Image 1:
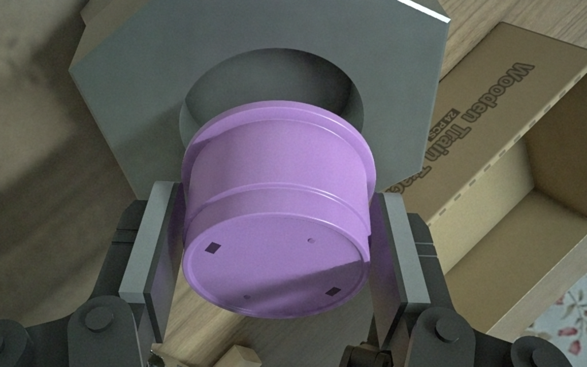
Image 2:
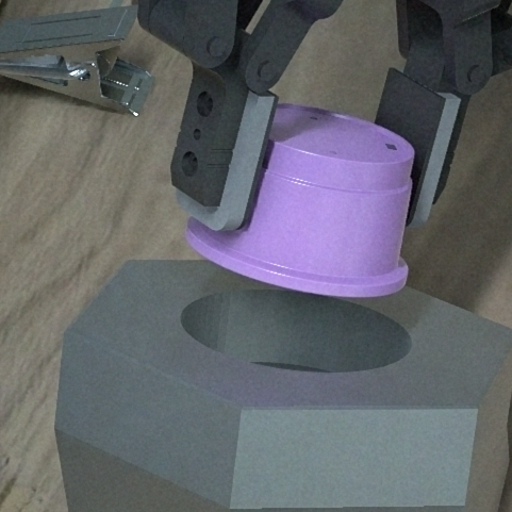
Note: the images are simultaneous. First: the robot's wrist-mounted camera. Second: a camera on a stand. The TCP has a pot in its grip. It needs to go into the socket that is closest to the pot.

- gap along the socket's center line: 19 mm
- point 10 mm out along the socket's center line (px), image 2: (300, 293)
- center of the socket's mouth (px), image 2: (296, 330)
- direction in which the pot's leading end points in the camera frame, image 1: [0.00, -0.72, 0.70]
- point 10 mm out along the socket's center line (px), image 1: (275, 151)
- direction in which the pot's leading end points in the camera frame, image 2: [-0.22, 0.93, 0.29]
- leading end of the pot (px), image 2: (295, 257)
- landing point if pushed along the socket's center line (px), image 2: (286, 325)

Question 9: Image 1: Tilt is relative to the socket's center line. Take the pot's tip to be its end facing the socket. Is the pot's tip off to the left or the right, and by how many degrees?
The right, 6°

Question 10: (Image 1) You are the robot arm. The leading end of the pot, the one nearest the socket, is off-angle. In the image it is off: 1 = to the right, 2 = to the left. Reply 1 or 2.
1

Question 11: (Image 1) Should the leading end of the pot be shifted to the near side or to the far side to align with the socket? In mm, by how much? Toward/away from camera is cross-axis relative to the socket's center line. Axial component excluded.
3 mm to the near side

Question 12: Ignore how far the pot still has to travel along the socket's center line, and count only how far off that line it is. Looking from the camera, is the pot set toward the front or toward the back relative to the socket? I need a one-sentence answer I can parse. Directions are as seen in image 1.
It is set toward the back.
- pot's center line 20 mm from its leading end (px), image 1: (277, 230)
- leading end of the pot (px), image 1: (279, 178)
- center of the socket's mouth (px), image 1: (273, 130)
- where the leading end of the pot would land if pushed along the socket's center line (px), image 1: (274, 137)
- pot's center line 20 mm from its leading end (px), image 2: (312, 184)

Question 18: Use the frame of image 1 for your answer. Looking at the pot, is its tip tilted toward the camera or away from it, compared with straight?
away

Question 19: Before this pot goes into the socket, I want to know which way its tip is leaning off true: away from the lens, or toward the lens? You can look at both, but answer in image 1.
Away from the lens

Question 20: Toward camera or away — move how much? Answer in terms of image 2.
2 mm toward the camera.

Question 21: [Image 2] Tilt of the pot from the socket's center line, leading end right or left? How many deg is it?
6° left

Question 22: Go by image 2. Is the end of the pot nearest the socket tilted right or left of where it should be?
left
